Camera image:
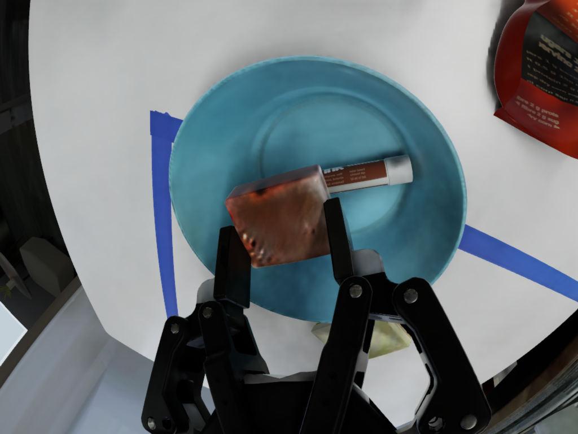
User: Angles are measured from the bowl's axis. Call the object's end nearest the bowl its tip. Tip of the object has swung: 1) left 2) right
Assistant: 1
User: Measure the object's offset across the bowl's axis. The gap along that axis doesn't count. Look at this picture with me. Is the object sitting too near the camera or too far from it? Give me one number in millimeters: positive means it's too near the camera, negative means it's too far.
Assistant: +8.0 mm
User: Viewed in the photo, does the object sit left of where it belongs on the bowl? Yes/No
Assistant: Yes
